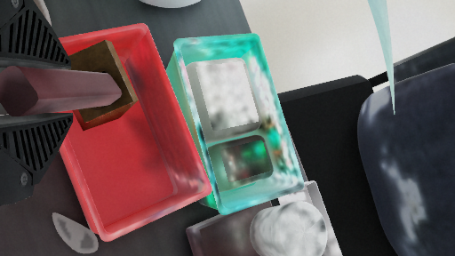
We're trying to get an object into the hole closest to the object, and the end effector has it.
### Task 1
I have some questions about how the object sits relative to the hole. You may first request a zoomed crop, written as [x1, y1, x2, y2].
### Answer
[40, 30, 150, 140]
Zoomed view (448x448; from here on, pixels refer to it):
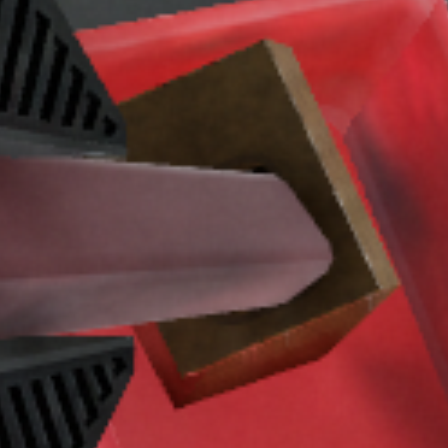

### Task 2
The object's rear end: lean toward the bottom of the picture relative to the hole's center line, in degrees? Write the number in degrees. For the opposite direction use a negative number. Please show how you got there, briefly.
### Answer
Leading end at (271, 240)
50 mm back along its center line: (145, 243)
If it were straight, that would be at (184, 247)
The difference has a component of 3.5 px toward the top of the picture
At about 7.1 px/mm, that's 3.5 / 7.1 = 0.5 mm
Its rear end leans asin(0.5 / 50) = 1° that way, so its leading end points toward the bottom of the picture
So: -1

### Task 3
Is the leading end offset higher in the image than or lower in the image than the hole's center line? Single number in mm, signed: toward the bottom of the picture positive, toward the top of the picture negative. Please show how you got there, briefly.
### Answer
Leading end at (271, 240), hole at (241, 240)
Gap along the axis ≈ 2.7 mm
Pushed straight in, it lands at (274, 240)
Its miss has a component of 0.4 px toward the bottom of the picture
Scale that way ≈ 5.83 px/mm
Offset = 0.4 / 5.83 = 0.1 mm
So: 0.1

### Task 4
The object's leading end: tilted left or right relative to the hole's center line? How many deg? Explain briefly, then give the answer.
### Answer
Leading end at (271, 240)
50 mm back along its center line: (145, 243)
If it were straight, that would be at (184, 247)
The difference has a component of 39.3 px left
At about 7.17 px/mm, that's 39.3 / 7.17 = 5.5 mm
Its rear end leans asin(5.5 / 50) = 6° that way, so its leading end points right
So: right, 6°

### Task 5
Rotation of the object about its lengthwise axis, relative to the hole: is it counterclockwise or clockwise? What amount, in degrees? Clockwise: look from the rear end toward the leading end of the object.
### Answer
counterclockwise, 12°

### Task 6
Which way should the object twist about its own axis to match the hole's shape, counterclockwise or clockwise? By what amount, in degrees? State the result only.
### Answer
clockwise, 12°
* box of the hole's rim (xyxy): [168, 164, 312, 315]
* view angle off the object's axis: 20°
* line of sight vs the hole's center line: 15°
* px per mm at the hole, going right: 5.9
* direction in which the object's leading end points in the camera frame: [0.07, -0.10, 0.99]
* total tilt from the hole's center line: 6°
